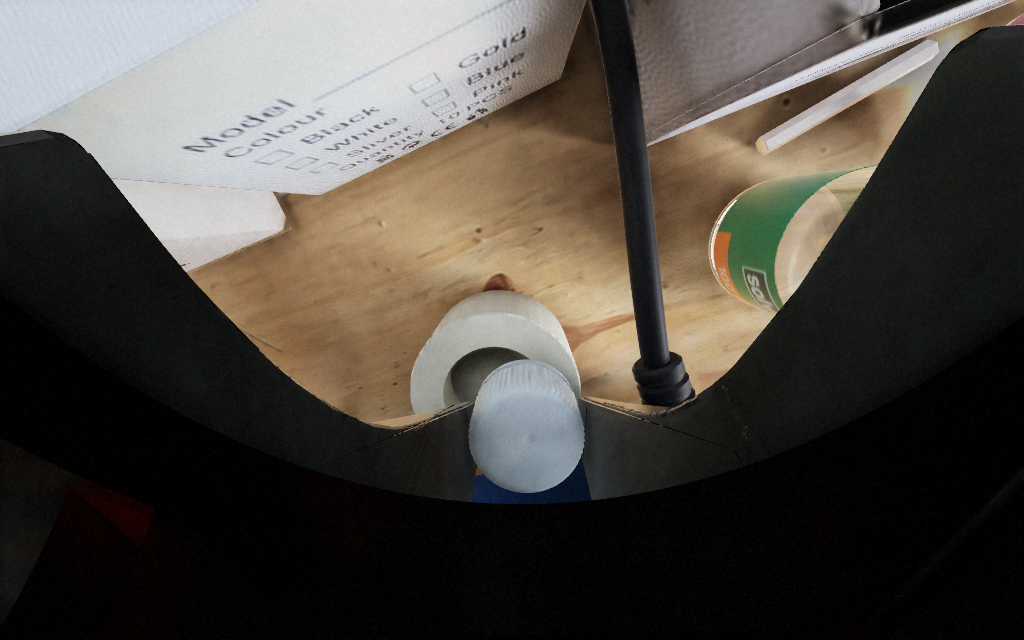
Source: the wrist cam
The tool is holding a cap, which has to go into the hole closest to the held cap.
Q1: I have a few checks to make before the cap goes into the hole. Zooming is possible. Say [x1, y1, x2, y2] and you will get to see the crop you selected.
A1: [420, 220, 680, 480]
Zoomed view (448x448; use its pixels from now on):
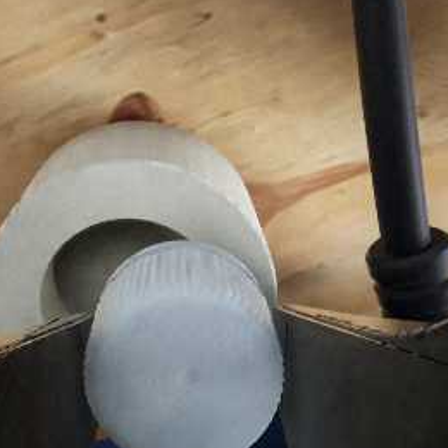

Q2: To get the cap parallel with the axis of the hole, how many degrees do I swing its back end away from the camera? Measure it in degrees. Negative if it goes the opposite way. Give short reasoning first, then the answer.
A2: If it were straight, the cap would be seen about 28° from end-on
It's seen about 23° from end-on
Its back end leans 28 - 23 = 5° closer to the camera, so its leading end points farther from the camera
Answer: 5

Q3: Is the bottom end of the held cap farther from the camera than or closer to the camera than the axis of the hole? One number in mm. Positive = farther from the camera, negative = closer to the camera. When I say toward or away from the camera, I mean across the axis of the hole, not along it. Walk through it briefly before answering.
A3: Leading end at x=182, y=322, hole at x=129, y=303
Gap along the axis ≈ 2.4 mm
Pushed straight in, it lands at x=182, y=316
Its miss has a component of 10.8 px farther from the camera
Scale that way ≈ 4.81 px/mm
Offset = 10.8 / 4.81 = 2.2 mm
Answer: 2.2

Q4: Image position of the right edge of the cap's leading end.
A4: x=267, y=326

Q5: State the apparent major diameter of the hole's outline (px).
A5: 179

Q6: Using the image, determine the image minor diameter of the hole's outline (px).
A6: 162

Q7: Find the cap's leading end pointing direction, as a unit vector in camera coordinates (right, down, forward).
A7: [0.03, -0.18, 0.98]
